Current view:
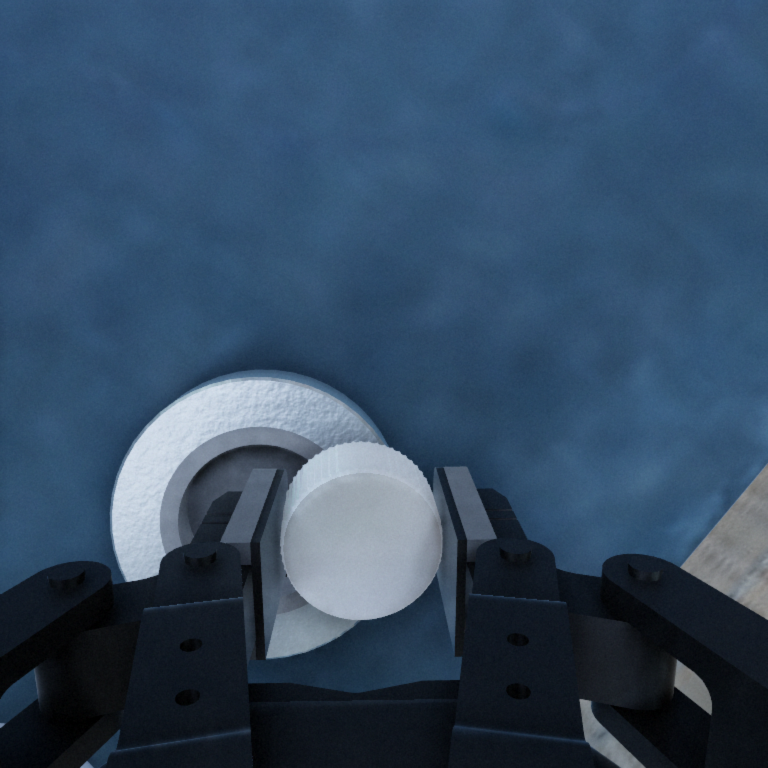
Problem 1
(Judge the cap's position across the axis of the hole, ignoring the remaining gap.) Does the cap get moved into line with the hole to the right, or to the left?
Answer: left

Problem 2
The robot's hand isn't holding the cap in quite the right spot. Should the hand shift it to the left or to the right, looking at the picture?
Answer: It should shift it to the left.

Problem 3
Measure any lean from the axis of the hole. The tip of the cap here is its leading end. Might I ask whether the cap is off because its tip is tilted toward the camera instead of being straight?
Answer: Yes

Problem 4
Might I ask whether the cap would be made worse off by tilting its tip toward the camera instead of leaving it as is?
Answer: Yes

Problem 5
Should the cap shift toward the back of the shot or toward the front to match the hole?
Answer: Toward the back

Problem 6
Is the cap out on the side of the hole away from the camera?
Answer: No

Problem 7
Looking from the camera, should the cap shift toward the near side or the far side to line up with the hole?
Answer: Far side
